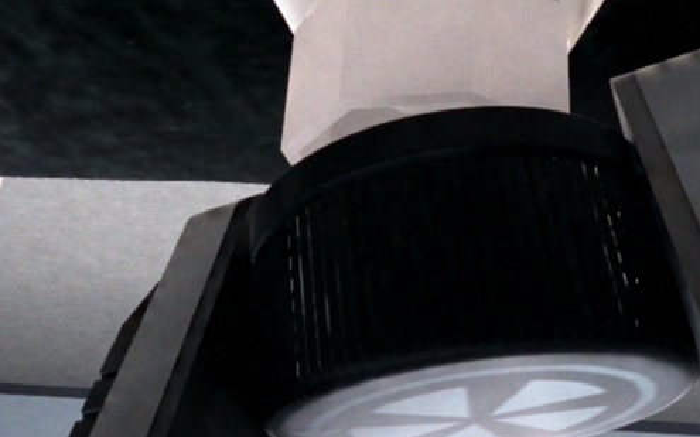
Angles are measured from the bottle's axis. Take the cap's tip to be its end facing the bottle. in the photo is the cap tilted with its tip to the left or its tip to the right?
left
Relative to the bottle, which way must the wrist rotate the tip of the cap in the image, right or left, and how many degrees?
Right, 10 degrees
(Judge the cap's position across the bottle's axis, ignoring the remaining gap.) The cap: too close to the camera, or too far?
Too close
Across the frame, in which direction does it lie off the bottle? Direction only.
right
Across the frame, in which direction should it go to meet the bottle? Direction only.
left
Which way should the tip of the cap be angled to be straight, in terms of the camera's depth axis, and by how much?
Toward the camera, 5°
